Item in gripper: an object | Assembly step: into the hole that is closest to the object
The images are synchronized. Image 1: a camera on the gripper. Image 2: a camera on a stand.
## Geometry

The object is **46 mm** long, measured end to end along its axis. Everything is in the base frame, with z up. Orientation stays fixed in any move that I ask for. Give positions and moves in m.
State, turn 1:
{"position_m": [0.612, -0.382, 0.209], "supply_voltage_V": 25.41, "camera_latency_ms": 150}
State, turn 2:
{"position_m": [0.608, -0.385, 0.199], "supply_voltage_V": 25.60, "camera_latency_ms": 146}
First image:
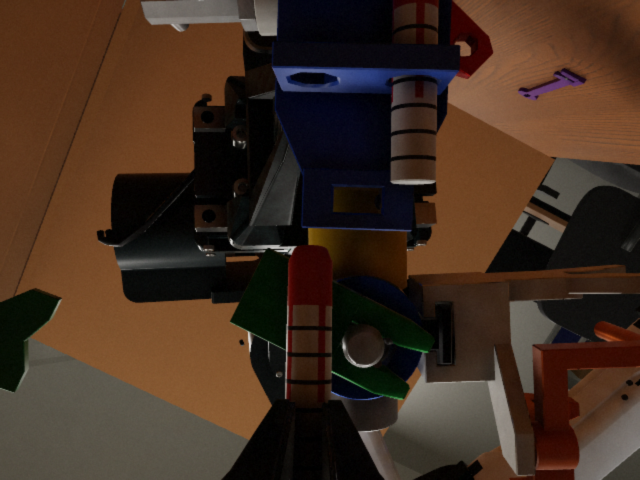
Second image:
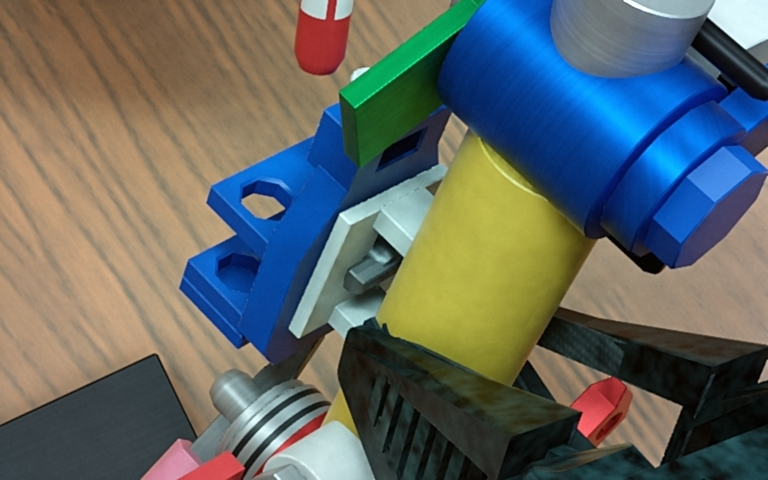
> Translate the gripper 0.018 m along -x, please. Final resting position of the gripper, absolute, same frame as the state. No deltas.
[0.590, -0.385, 0.199]
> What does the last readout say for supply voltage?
25.60 V
